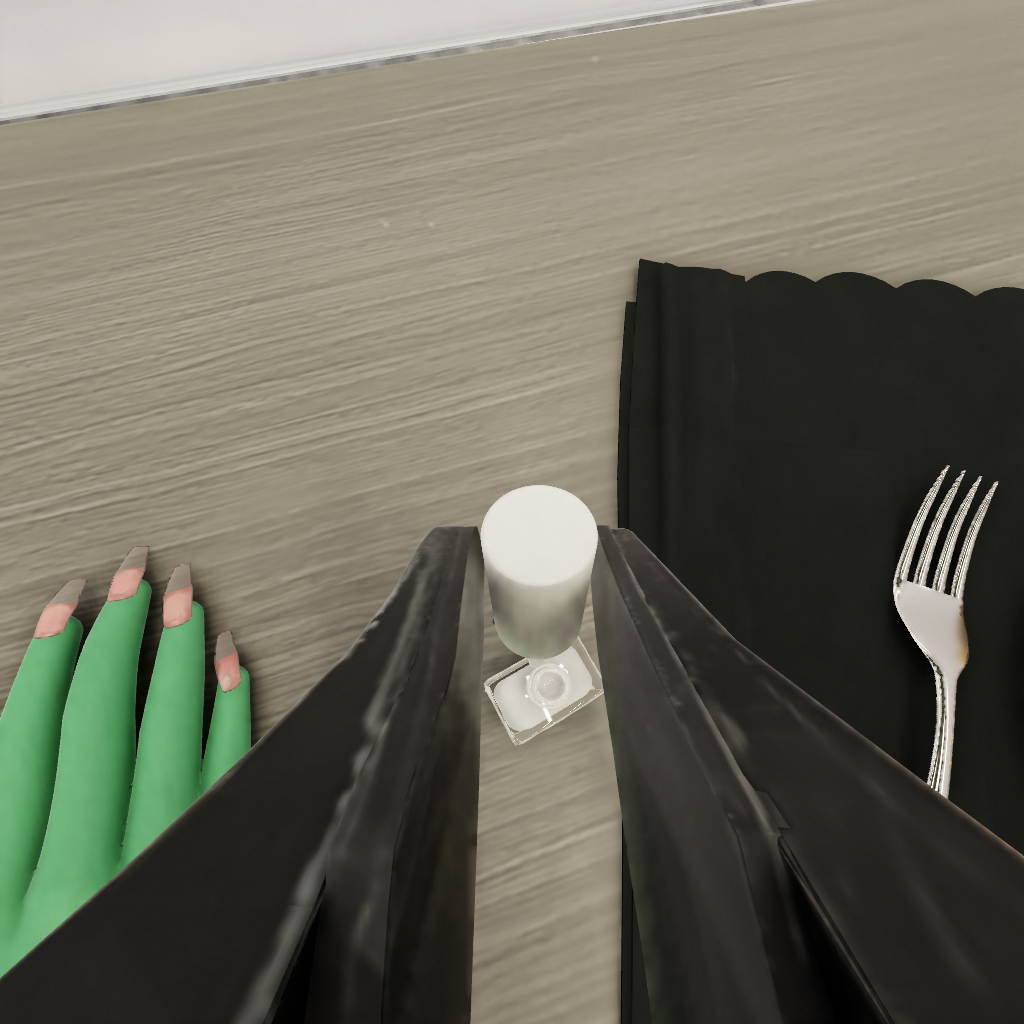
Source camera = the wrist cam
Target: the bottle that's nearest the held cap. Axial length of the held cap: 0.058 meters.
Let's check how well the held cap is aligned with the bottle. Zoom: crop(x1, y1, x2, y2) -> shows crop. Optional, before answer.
crop(460, 600, 590, 730)
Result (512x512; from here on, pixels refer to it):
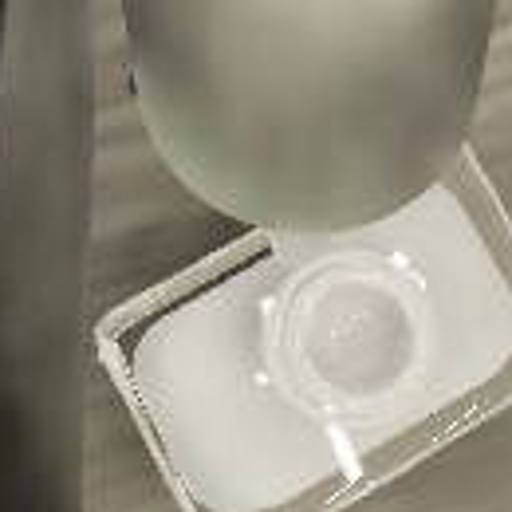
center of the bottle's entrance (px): [358, 337]
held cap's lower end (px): [304, 248]
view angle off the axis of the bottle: 6°
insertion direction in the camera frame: [-0.04, 0.32, 0.95]
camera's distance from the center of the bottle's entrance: 15.2 cm
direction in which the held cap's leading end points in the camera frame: [0.04, 0.55, 0.84]
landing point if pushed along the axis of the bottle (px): [272, 271]
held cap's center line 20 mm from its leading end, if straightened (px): [339, 224]
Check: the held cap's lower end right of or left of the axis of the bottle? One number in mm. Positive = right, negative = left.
-5.9
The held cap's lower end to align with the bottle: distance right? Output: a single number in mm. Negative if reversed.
5.9
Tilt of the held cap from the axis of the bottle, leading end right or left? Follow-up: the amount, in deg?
right, 4°
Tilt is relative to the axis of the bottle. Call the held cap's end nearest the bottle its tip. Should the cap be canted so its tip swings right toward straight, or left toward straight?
Left
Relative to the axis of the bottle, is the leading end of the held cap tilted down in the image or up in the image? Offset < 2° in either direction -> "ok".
down
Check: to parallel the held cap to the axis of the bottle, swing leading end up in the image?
yes
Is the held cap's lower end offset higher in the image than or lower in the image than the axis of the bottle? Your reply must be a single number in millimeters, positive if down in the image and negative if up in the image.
-4.3
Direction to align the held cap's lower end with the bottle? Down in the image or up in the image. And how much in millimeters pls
down, 4.3 mm
